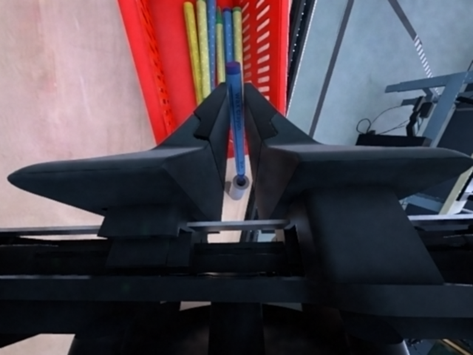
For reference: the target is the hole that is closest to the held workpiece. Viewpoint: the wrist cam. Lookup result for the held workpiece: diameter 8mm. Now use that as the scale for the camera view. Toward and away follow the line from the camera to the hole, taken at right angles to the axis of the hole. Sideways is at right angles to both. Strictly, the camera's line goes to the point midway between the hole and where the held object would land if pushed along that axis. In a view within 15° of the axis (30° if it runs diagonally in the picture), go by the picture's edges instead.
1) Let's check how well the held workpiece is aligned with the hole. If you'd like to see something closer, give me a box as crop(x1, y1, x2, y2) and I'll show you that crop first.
crop(180, 130, 280, 230)
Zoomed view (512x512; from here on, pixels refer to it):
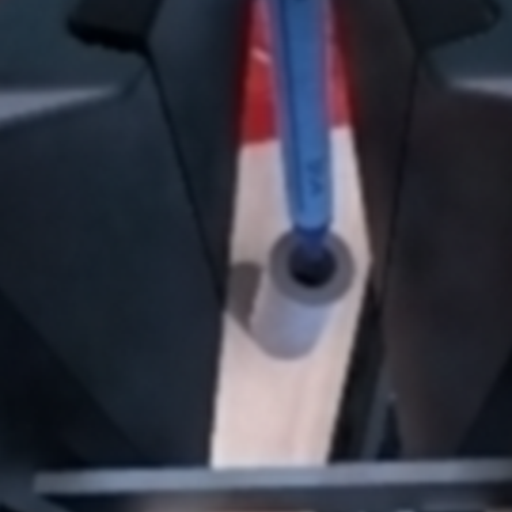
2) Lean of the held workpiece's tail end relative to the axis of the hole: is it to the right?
No
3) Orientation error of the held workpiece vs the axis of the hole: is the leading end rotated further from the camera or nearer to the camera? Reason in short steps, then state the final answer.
Leading end at (314, 257)
50 mm back along its center line: (297, 39)
If it were straight, that would be at (377, 108)
The difference has a component of 44.7 px further from the camera
At about 6.35 px/mm, that's 44.7 / 6.35 = 7.0 mm
Its tail end leans asin(7.0 / 50) = 8° that way, so its leading end points nearer to the camera
Answer: Nearer
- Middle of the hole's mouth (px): (312, 264)
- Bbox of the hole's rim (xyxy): [286, 241, 337, 288]
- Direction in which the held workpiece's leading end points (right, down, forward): [0.07, 0.59, 0.80]
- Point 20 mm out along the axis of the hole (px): (330, 219)
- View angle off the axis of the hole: 23°
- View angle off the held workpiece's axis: 35°
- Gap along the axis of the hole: 2.8 mm
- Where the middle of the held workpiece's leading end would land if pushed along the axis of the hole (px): (312, 262)
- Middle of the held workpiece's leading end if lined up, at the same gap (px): (314, 259)
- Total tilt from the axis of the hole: 17°
